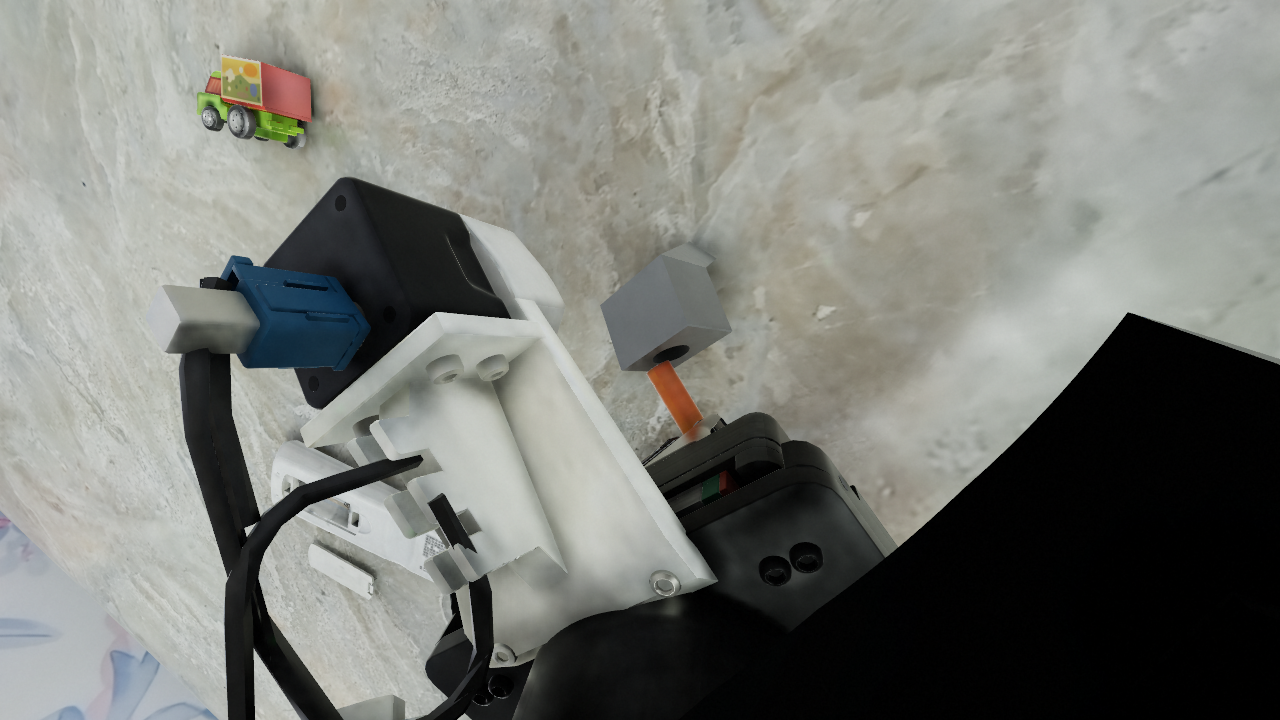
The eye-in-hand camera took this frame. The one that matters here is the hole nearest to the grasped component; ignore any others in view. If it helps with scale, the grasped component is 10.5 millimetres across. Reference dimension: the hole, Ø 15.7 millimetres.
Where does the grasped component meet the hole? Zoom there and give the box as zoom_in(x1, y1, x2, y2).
zoom_in(610, 300, 730, 420)
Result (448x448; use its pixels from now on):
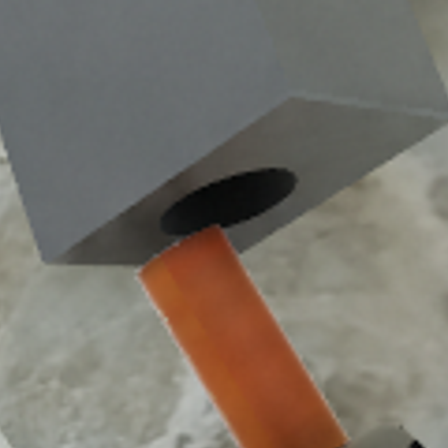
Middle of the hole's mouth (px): [228, 203]
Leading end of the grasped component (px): [174, 245]
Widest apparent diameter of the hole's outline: 147 px
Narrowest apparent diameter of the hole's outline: 48 px
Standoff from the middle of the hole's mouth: 2.5 mm
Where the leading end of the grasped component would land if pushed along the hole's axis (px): [167, 224]
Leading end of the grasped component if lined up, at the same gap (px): [235, 223]
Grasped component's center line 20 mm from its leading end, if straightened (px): [236, 419]
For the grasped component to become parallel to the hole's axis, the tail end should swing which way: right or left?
Left
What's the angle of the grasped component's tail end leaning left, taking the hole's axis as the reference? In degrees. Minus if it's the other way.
-11
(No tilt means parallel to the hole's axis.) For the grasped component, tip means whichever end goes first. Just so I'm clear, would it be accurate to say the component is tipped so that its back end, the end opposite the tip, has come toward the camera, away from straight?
No
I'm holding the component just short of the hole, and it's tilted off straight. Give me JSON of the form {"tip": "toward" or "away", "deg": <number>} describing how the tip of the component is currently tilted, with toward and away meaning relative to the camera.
{"tip": "toward", "deg": 14}
